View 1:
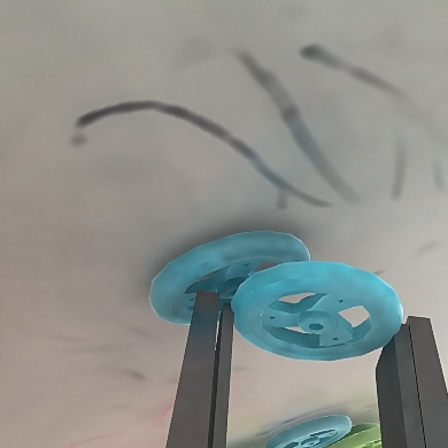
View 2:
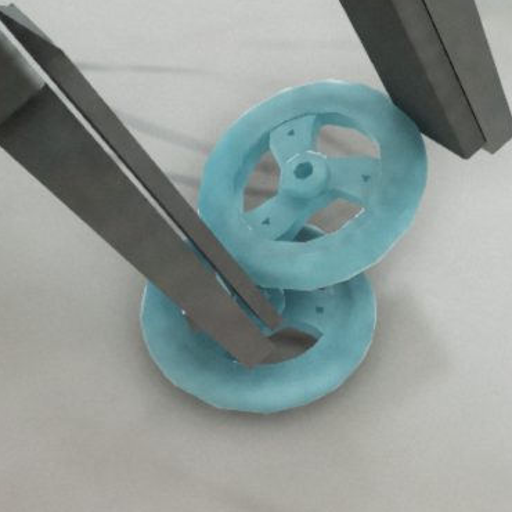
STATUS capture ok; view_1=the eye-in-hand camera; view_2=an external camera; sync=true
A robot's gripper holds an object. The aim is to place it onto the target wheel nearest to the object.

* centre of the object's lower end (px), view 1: (316, 302)
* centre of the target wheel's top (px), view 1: (234, 292)
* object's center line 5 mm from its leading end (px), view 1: (316, 326)
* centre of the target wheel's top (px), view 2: (258, 296)
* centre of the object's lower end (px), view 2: (316, 192)
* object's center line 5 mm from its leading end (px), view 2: (303, 170)
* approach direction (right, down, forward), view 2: [-0.06, 0.59, 0.81]
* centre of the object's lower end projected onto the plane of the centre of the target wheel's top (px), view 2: (314, 230)
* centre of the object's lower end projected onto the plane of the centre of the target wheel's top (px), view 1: (303, 266)
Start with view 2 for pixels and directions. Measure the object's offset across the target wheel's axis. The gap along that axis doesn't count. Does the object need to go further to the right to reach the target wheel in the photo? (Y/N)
N
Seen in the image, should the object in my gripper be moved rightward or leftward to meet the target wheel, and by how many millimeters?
Leftward, 7.3 mm
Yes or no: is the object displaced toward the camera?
No
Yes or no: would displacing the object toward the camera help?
Yes
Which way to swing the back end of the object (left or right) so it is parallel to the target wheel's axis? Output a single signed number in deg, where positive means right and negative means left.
20
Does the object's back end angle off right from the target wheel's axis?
no
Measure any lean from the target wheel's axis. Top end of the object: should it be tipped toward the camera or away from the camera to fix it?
away
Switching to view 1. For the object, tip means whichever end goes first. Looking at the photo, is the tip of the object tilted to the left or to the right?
To the right.
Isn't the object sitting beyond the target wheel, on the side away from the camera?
No
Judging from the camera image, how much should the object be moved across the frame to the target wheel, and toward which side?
13.6 mm toward the left
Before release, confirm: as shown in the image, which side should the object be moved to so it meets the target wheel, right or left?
Left
